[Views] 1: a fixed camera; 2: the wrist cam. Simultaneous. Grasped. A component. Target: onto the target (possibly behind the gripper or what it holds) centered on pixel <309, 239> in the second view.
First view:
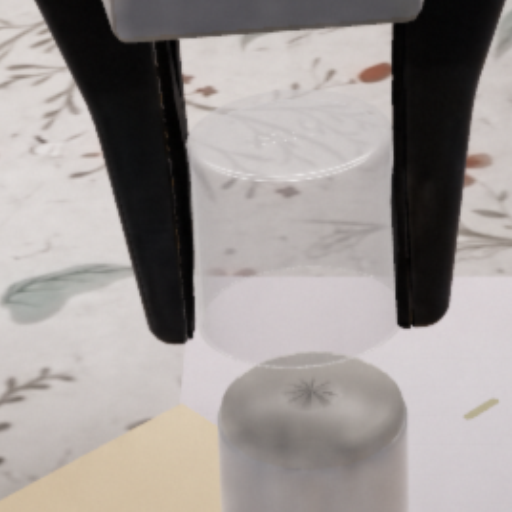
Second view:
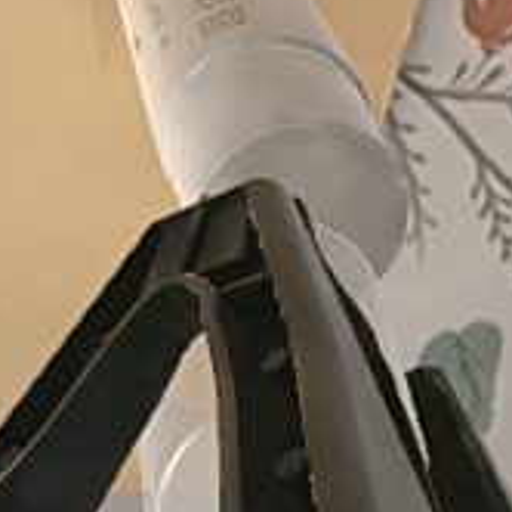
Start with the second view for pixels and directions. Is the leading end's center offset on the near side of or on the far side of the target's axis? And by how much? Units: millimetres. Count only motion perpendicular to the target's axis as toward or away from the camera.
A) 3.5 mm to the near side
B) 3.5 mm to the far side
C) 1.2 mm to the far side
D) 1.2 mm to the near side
B
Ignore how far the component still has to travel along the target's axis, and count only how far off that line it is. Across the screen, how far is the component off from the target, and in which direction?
8.1 mm to the left
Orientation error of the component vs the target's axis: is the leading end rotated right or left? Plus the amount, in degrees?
right, 4°
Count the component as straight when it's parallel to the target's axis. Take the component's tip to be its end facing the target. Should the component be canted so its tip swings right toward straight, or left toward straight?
Left
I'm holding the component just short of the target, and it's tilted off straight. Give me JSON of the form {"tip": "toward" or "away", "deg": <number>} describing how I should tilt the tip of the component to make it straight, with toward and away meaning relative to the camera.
{"tip": "away", "deg": 3}
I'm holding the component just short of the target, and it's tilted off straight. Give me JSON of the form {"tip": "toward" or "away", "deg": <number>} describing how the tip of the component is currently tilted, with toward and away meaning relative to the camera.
{"tip": "toward", "deg": 3}
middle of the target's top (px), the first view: (311, 390)
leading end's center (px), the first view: (301, 316)
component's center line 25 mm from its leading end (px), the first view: (288, 135)
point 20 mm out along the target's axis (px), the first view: (307, 254)
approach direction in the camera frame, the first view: [0.08, 0.79, 0.60]
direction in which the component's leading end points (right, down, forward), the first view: [0.11, 0.84, 0.52]
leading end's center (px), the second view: (255, 319)
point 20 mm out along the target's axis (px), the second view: (355, 349)
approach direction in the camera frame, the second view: [-0.27, -0.50, 0.83]
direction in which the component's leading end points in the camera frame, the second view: [-0.21, -0.57, 0.80]
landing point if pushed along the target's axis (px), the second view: (246, 293)
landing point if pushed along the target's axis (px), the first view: (302, 349)
